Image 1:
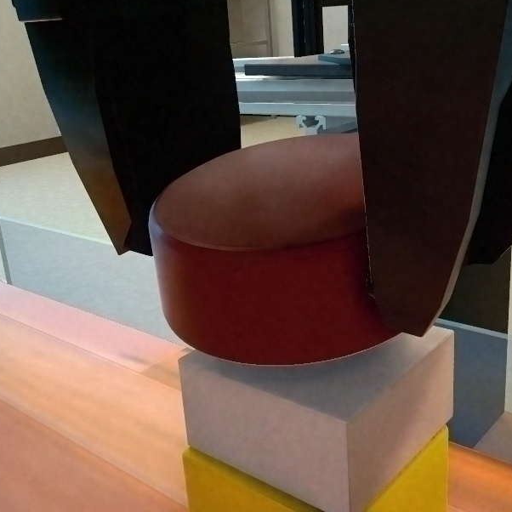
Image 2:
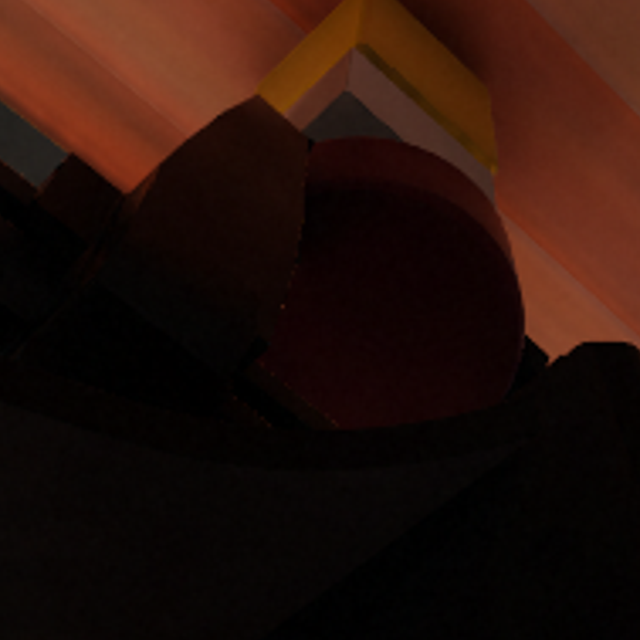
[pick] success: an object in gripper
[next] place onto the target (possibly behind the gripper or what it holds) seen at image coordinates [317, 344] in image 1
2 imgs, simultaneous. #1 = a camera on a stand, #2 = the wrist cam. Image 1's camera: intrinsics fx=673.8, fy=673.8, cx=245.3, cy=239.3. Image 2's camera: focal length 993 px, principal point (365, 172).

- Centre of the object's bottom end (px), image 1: (301, 283)
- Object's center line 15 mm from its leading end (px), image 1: (286, 189)
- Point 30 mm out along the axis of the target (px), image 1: (306, 138)
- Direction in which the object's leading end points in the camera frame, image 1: [0.17, 0.88, 0.44]
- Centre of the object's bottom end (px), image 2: (357, 280)
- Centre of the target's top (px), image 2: (350, 224)
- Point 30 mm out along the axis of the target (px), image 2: (333, 368)
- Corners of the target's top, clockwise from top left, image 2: (200, 223), (346, 86), (502, 226), (353, 344)
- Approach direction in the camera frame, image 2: [0.05, -0.49, 0.87]
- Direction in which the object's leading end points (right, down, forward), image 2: [-0.05, -0.35, 0.93]
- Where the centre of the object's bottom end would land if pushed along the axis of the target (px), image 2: (360, 245)
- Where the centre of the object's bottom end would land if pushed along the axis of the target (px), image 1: (304, 335)

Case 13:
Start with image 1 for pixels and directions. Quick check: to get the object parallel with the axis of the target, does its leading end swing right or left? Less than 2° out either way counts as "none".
Left

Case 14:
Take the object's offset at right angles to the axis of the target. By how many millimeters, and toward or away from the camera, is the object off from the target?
3.1 mm away from the camera.

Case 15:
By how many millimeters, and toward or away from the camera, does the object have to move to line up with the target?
3.1 mm toward the camera.

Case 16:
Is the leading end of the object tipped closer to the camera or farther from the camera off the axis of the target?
Farther

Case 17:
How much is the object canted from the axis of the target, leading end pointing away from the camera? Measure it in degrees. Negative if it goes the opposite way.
9

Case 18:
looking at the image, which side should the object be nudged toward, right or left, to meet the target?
right

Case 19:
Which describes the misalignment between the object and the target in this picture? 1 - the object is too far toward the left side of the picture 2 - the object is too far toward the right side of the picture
1
